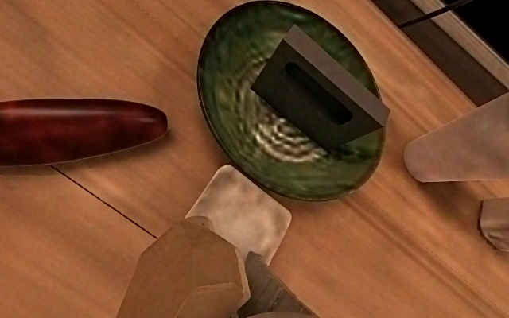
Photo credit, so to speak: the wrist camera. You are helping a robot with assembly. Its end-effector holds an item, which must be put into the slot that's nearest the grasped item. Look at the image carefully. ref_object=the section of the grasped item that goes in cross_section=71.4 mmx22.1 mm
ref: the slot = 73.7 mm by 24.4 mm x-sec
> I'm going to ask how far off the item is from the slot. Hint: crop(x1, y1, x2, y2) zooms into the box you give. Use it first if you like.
crop(160, 28, 450, 318)
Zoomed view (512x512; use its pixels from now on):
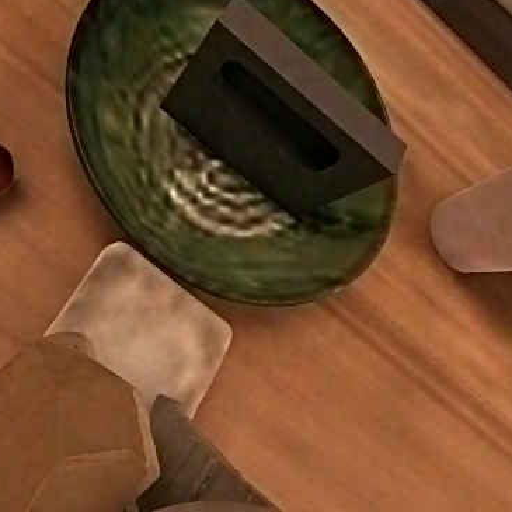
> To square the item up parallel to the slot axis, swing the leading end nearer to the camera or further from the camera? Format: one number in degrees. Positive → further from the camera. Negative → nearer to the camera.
1
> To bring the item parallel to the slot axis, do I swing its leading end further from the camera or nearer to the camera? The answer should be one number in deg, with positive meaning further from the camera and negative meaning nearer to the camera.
1
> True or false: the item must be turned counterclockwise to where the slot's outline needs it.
True
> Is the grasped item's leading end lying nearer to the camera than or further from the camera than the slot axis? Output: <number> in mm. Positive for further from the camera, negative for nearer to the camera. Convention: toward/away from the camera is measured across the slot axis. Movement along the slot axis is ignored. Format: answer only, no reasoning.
26.9
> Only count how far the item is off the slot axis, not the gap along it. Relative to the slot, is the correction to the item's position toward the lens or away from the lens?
Toward the lens
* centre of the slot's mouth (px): [275, 119]
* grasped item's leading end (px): [174, 285]
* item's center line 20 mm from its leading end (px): [151, 323]
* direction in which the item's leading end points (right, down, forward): [0.50, -0.76, 0.40]
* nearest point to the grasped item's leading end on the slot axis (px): [185, 267]
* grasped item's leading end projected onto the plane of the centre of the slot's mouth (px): [255, 150]
